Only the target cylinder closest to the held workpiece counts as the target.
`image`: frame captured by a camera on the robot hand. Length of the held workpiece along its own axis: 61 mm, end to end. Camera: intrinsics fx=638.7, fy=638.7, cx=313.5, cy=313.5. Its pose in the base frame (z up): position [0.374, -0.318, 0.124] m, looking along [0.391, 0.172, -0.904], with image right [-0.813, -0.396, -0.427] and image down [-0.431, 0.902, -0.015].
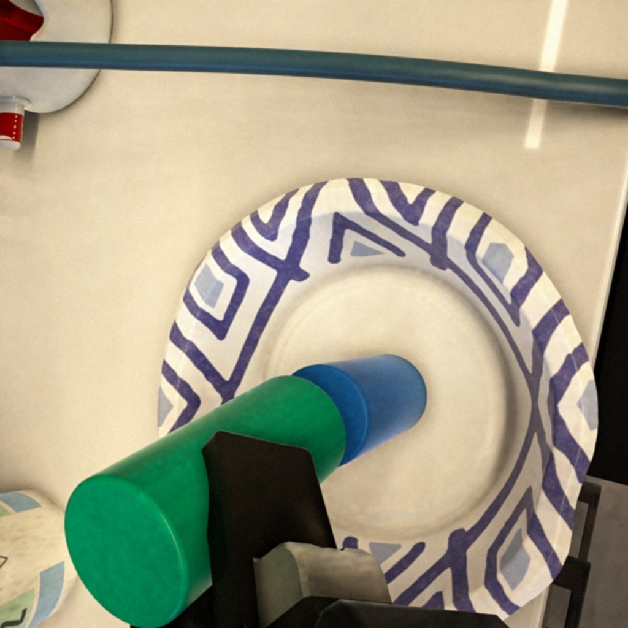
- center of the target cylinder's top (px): [318, 417]
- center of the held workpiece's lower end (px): [296, 428]
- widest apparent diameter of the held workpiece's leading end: 113 px
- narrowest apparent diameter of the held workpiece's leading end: 90 px
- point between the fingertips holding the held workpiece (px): [219, 492]
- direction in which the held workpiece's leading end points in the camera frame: [0.47, -0.20, 0.86]
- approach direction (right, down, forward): [0.43, 0.01, 0.90]
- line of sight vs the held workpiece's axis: 37.4°
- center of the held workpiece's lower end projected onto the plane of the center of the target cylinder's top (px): [325, 418]
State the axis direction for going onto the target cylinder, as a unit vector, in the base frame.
[0.00, 0.00, -1.00]
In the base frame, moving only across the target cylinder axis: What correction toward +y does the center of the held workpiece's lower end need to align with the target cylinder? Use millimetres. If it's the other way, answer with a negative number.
0.6
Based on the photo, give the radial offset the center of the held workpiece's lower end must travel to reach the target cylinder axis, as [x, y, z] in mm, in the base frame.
[2.0, 0.6, 0.0]
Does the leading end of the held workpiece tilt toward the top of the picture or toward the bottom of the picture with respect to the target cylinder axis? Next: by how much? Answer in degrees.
10.6° up
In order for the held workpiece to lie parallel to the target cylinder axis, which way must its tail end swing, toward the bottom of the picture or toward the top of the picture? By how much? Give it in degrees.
10.6° up
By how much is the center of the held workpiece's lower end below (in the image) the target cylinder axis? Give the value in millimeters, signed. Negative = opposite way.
1.0
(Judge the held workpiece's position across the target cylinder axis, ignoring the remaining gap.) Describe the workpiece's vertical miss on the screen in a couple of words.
Too far down
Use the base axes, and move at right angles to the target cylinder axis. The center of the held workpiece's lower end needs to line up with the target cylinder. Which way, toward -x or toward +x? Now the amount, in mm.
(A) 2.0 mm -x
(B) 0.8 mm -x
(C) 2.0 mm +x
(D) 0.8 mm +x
C
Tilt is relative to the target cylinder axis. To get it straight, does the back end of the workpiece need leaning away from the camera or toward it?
Toward the camera
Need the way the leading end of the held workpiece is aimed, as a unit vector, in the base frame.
[0.04, -0.22, -0.97]
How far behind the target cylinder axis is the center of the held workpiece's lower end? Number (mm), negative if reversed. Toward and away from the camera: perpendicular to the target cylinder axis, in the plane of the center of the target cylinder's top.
-1.8
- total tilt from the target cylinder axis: 13.1°
